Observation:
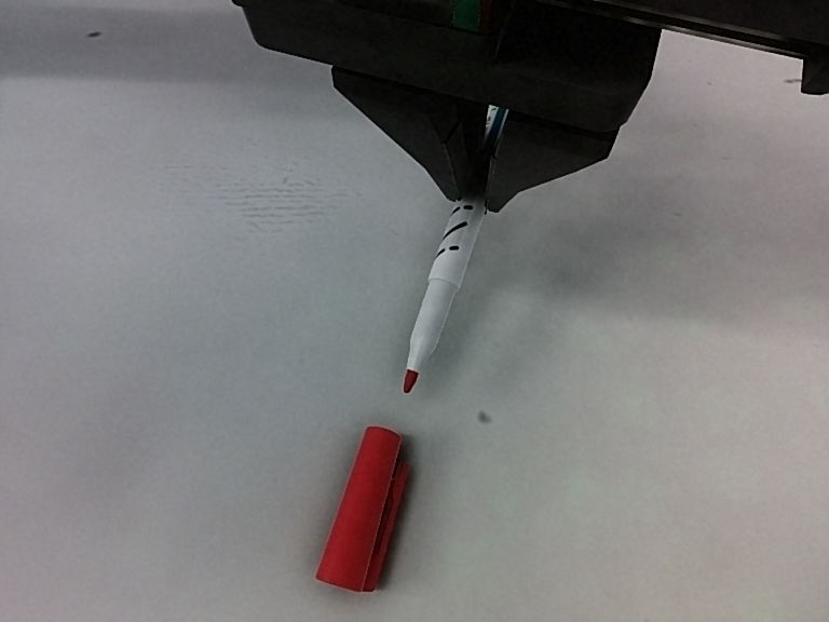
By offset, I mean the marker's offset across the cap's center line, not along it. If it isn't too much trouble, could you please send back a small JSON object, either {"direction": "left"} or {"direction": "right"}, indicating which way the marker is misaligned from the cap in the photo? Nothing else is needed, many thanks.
{"direction": "right"}
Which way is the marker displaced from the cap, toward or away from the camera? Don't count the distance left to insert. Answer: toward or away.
toward
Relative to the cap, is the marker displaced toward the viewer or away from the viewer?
Toward the viewer
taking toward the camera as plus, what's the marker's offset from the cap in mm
+8.0 mm
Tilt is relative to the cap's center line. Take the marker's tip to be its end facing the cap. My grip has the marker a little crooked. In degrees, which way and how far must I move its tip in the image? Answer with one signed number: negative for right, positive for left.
-3°
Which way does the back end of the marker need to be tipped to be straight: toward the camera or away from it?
The back end needs to be tipped away from the camera.
